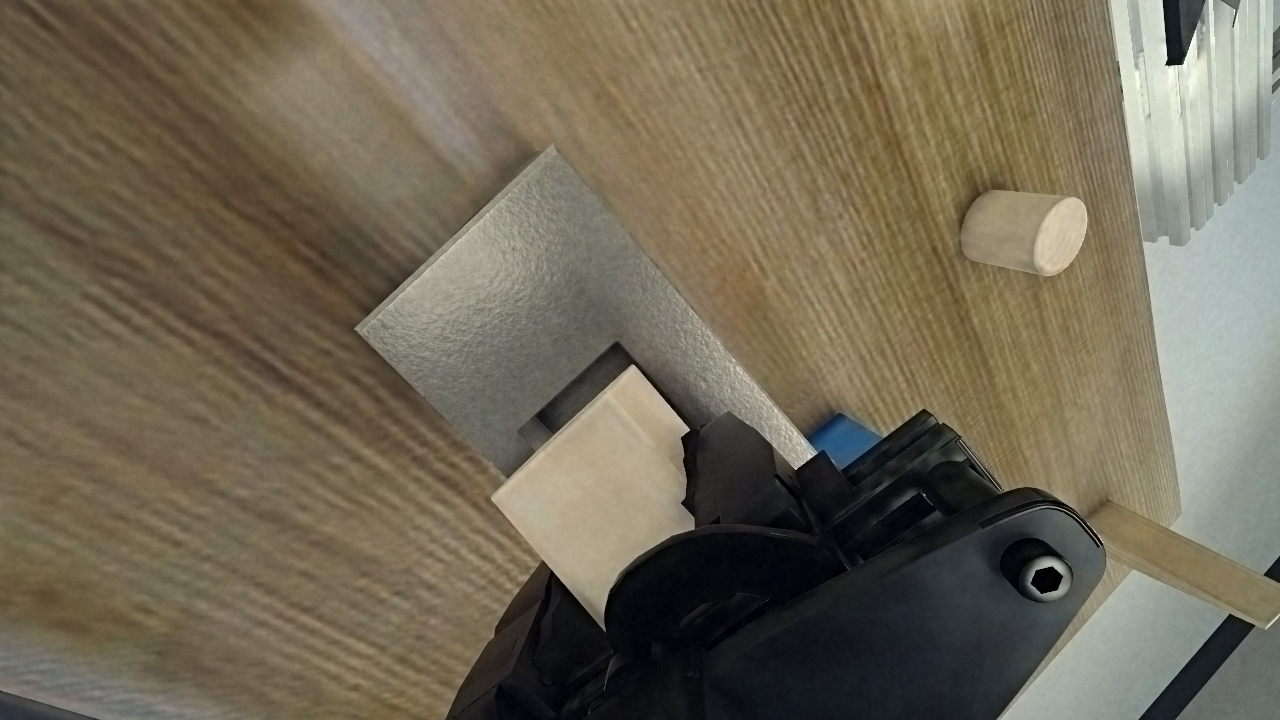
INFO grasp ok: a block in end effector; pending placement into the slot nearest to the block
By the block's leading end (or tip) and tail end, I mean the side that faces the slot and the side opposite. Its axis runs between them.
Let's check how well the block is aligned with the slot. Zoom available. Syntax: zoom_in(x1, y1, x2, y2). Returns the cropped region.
zoom_in(450, 190, 950, 690)
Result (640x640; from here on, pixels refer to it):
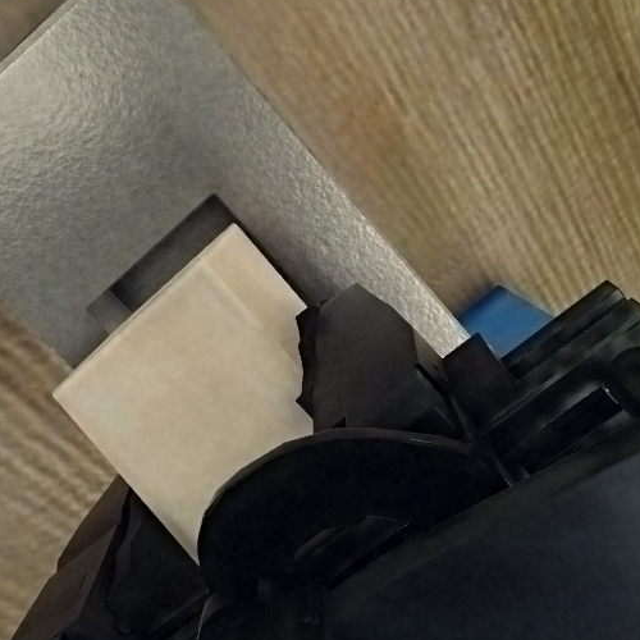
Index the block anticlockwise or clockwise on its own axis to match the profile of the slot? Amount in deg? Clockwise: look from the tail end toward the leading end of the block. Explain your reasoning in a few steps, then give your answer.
Across its leading end, its midline runs from [171, 277] to [403, 546]
Matched to the slot, that would run from [173, 275] to [401, 547]
So it's rolled about 1° anticlockwise
Final answer: clockwise, 1°
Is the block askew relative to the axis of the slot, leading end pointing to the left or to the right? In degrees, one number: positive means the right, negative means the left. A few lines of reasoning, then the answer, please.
Leading end at [287, 411]
10 mm back along its center line: [281, 436]
If it were straight, that would be at [293, 441]
The difference has a component of 10.9 px to the left
At about 6.25 px/mm, that's 10.9 / 6.25 = 1.7 mm
Its tail end leans asin(1.7 / 10) = 10° that way, so its leading end points to the right
Final answer: 10
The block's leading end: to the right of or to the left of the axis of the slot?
right
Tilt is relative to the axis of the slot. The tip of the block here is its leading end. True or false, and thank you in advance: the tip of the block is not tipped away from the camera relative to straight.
False
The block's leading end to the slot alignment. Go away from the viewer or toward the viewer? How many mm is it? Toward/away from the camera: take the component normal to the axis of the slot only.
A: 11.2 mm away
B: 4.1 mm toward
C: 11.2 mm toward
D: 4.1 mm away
B
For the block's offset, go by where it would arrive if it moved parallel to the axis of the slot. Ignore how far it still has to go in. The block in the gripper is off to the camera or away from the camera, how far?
Away from the camera, 4.1 mm.
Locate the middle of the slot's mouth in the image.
[265, 375]
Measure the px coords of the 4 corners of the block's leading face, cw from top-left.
[110, 329], [235, 222], [472, 498], [337, 592]
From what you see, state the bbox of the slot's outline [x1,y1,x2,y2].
[81, 191, 437, 538]
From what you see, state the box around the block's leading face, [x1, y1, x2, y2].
[110, 222, 472, 592]
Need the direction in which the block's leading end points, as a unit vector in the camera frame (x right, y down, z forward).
[0.15, -0.13, 0.98]
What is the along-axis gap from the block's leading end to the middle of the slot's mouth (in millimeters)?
7.2 mm
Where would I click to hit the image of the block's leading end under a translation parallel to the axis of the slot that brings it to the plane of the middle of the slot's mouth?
[283, 392]
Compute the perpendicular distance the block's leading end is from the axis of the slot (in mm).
4.8 mm
